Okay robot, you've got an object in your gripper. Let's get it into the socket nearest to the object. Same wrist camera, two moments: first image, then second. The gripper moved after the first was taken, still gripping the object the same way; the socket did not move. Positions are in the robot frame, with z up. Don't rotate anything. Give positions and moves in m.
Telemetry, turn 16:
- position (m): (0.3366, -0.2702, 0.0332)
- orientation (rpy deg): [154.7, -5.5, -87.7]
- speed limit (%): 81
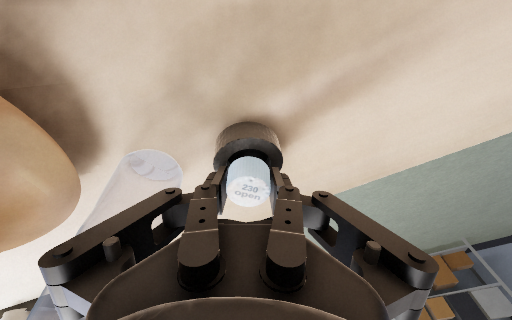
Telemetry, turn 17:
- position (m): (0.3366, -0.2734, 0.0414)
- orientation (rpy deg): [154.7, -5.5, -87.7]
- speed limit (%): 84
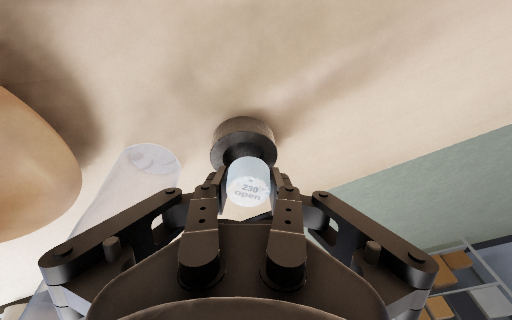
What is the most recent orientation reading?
[154.7, -5.5, -87.7]
